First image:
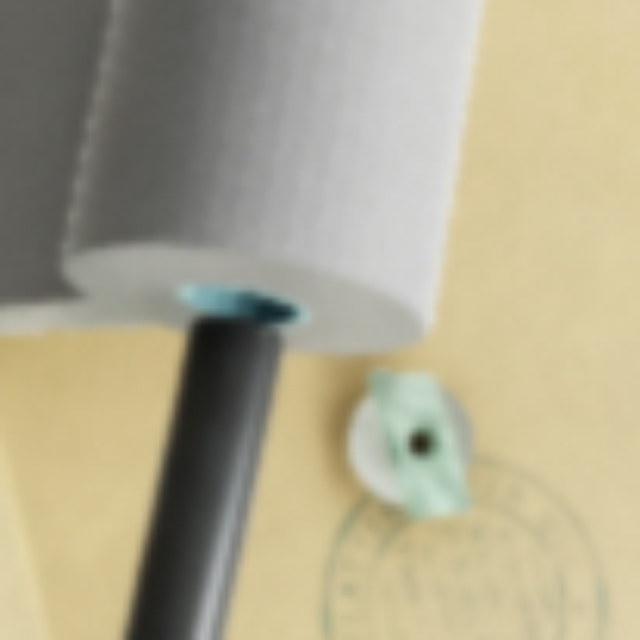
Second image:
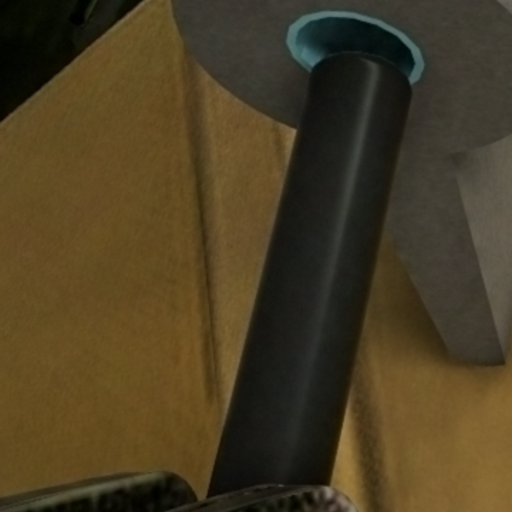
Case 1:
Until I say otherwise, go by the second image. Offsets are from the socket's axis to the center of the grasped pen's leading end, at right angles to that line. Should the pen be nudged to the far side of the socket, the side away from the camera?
No
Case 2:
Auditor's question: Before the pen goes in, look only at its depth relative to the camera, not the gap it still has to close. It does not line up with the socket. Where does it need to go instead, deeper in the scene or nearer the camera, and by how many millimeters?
Nearer the camera, 1 mm
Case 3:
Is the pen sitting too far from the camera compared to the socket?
Yes
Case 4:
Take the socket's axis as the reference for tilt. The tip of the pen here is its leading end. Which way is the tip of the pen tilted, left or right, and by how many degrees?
Left, 3 degrees
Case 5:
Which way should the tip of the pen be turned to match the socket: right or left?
Right
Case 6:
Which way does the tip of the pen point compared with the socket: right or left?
Left
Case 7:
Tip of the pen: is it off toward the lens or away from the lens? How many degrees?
Toward the lens, 3°
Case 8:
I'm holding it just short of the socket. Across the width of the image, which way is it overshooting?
To the right.
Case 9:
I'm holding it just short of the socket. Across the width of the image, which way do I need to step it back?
To the left.
